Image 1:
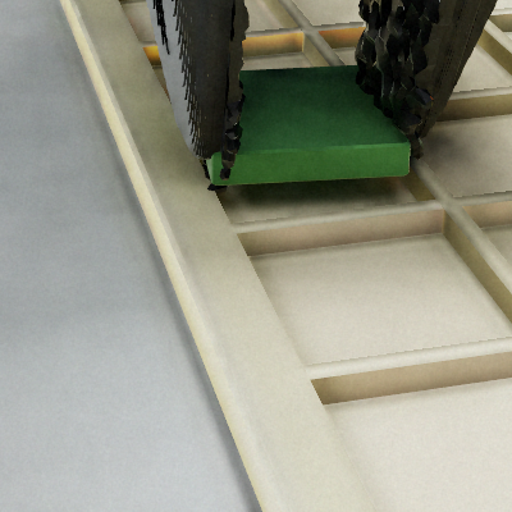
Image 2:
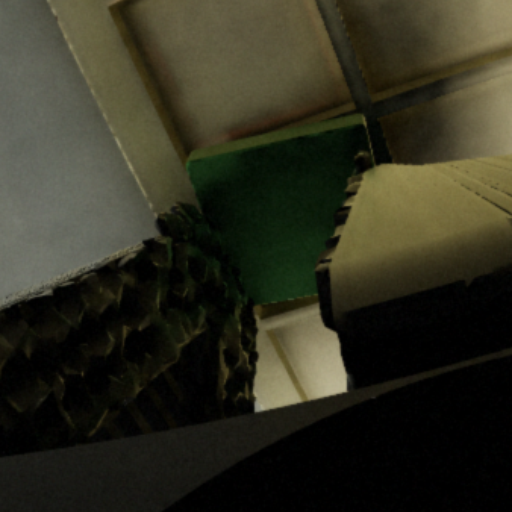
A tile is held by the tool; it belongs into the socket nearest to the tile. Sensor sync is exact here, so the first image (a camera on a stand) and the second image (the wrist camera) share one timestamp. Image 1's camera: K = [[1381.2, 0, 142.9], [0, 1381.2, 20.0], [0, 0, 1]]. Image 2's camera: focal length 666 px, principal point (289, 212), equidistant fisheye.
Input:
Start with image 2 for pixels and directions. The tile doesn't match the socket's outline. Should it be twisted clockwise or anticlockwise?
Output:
anticlockwise
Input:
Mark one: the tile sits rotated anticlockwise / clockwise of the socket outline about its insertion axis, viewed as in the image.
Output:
clockwise
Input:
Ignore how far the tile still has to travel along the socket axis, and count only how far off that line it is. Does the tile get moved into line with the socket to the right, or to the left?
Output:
right
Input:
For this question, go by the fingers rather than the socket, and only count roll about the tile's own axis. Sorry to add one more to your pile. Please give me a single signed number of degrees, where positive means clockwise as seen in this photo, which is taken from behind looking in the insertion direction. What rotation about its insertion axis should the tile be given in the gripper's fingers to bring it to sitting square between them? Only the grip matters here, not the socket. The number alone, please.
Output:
-5
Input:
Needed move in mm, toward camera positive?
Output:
-4 mm
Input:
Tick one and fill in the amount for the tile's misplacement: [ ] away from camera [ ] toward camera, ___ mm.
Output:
Toward camera, 4 mm
